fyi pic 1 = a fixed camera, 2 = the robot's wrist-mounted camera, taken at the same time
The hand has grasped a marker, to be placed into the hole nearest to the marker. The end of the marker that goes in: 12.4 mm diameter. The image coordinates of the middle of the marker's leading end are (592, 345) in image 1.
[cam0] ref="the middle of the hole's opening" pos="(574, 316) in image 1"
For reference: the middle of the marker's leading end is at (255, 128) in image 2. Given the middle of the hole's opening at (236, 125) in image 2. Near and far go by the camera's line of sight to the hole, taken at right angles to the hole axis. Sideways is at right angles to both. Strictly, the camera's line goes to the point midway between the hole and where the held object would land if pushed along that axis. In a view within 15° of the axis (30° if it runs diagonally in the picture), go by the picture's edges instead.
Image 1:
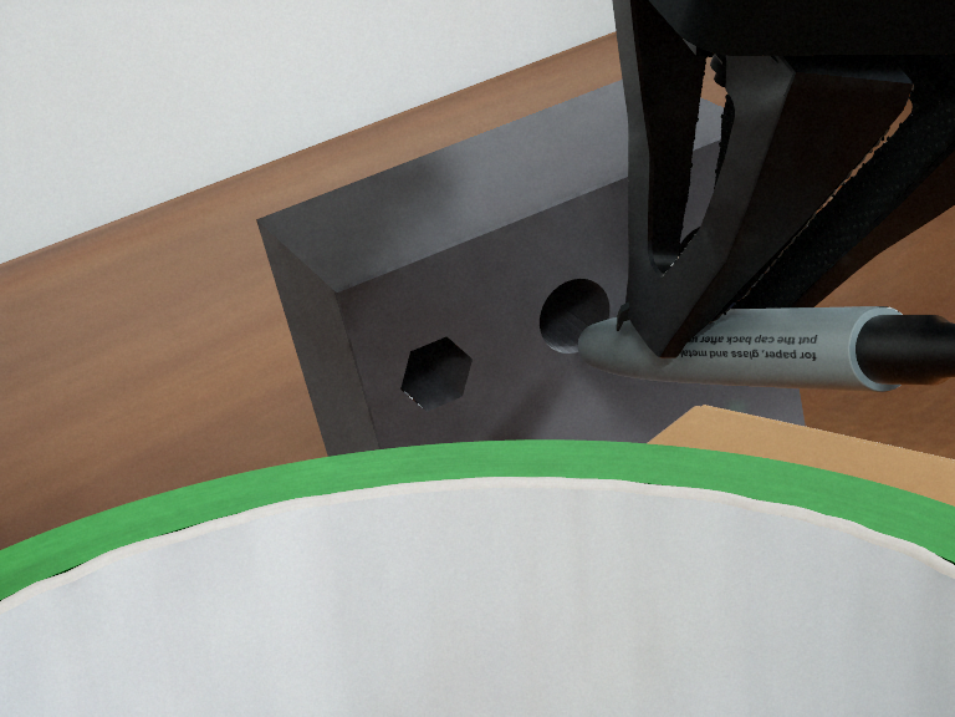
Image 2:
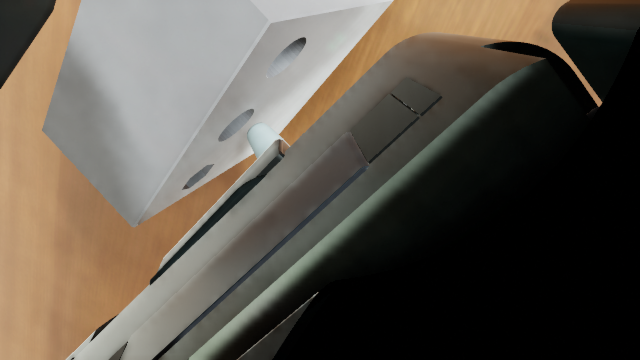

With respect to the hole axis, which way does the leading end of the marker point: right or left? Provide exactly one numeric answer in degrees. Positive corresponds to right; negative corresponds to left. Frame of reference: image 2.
5

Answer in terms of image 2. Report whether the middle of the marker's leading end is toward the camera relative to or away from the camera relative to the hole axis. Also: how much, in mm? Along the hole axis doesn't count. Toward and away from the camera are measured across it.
3.6 mm away

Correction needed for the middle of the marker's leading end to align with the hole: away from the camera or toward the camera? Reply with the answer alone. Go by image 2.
Toward

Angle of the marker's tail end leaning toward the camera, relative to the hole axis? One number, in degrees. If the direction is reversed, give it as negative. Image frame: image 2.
19
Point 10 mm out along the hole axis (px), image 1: (599, 334)
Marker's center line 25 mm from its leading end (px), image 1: (662, 346)
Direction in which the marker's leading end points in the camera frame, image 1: [-0.43, -0.01, 0.90]
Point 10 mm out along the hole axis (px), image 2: (258, 148)
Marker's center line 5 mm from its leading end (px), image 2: (263, 139)
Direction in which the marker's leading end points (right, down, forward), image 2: [-0.59, -0.74, 0.33]
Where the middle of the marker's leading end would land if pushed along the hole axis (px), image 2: (246, 119)
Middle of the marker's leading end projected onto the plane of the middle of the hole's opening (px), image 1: (582, 338)
